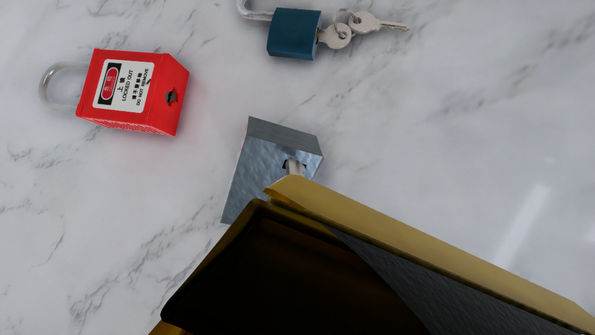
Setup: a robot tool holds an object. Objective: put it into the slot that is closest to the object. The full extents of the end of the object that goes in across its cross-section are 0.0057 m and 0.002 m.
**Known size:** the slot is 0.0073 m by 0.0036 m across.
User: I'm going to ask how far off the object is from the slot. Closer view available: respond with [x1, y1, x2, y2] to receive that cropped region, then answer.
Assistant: [240, 130, 340, 230]
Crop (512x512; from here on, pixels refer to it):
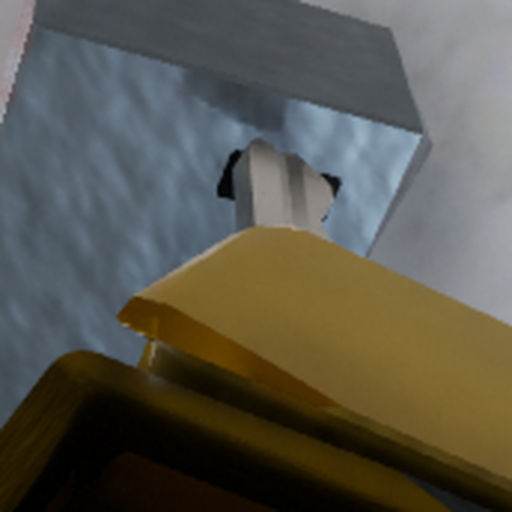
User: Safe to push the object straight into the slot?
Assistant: Not yet. Roll the object 7° counterclockwise, as seen from its rear end. Move the object 3.6 mm away from the camera. Then guide it straight in.
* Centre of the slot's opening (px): (278, 187)
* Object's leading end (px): (274, 154)
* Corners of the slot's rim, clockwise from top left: (232, 148), (343, 178), (323, 224), (213, 195)
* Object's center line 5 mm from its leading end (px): (280, 200)
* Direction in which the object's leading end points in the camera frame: [-0.08, -0.55, 0.83]
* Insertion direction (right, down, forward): [-0.09, -0.54, 0.84]
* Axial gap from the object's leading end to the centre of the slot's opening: 2.0 mm
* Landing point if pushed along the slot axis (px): (271, 137)
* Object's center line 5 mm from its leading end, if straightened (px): (281, 200)
